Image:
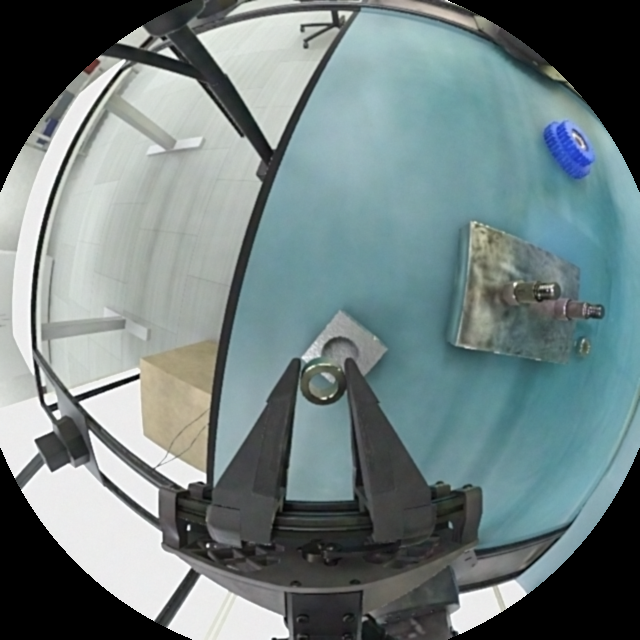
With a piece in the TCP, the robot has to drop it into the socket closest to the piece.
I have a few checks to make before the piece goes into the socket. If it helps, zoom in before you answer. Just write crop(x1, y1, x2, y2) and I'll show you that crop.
crop(270, 310, 390, 430)
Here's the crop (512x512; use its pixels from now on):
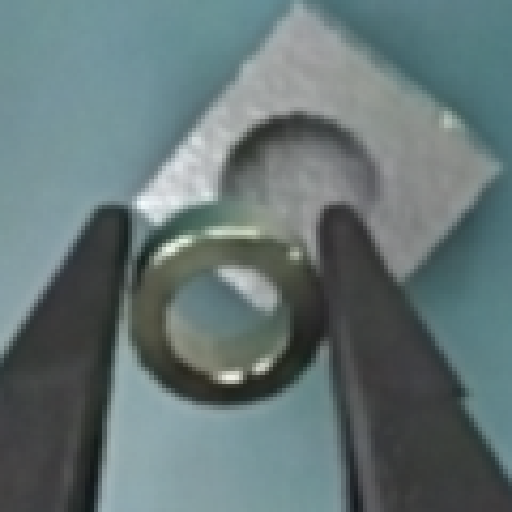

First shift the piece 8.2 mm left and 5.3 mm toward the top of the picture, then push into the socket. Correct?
Not yet. That move goes the wrong way. Swing the piece's tail end 9.6° left and 5.8° toward the top of the picture, pivoting on its leading end. Shift the piece 8.2 mm right and 5.3 mm toward the top of the picture. Then push it straight in.

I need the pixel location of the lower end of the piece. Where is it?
x=223, y=285

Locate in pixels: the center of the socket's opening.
x=298, y=193

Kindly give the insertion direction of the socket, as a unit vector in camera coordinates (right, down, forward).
[0.13, -0.07, 0.99]

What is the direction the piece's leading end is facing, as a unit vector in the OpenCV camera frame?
[-0.03, -0.17, 0.98]

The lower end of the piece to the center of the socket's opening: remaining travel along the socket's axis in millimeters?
Hard to tell when looking along the axis: roughly 19 to 37 mm. A look from the side would settle it.

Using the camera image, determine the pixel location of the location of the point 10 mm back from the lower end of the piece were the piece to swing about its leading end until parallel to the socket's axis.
x=213, y=309
